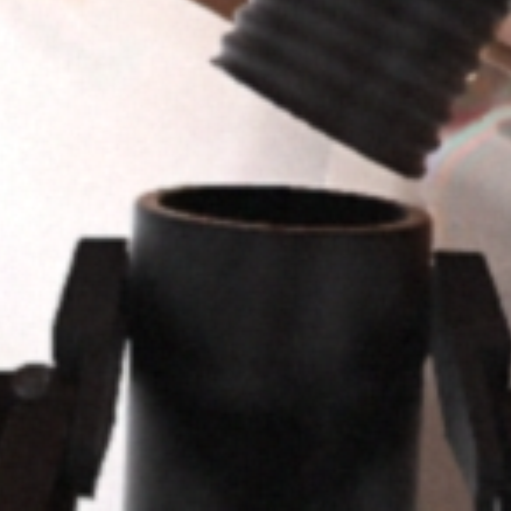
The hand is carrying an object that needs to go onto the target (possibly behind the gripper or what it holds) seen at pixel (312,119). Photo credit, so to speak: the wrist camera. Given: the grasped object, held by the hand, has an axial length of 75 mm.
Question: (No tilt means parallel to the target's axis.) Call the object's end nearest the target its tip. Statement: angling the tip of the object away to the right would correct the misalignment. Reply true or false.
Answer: true
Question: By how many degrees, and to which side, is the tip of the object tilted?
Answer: 27° to the left
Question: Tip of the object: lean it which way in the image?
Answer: Right
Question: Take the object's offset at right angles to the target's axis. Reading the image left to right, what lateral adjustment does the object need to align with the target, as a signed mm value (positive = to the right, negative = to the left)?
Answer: -2.0 mm
